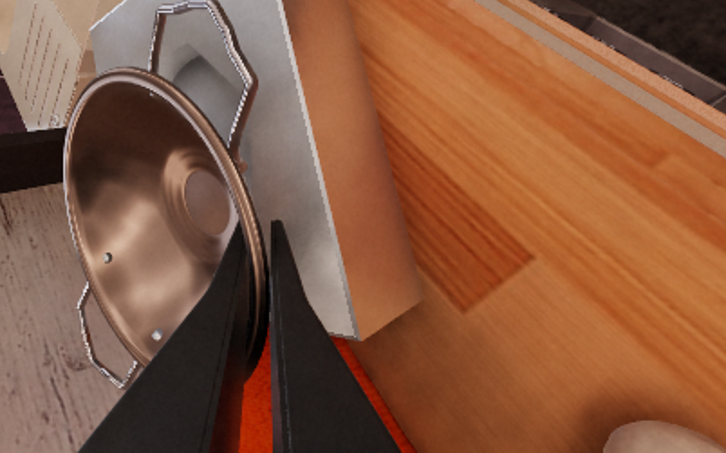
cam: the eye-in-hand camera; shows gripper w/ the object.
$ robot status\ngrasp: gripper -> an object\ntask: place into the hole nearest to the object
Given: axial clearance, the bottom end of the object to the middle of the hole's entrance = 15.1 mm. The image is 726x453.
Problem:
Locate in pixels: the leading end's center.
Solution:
(208, 202)
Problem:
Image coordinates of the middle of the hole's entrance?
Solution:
(179, 153)
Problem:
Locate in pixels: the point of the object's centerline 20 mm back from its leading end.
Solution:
(162, 220)
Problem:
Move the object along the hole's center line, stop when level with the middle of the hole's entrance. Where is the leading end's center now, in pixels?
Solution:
(239, 193)
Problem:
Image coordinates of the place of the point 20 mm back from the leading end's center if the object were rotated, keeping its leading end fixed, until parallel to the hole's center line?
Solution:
(161, 214)
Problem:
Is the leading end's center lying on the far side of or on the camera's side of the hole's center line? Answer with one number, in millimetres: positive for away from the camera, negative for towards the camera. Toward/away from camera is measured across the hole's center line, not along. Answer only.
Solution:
-32.2
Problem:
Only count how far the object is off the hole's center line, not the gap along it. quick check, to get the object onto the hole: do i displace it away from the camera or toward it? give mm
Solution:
away from the camera, 32.2 mm
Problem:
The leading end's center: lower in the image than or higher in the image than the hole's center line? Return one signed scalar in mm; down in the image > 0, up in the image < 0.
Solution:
20.3
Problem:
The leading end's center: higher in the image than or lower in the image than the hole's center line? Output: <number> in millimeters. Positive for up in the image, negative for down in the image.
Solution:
-20.3
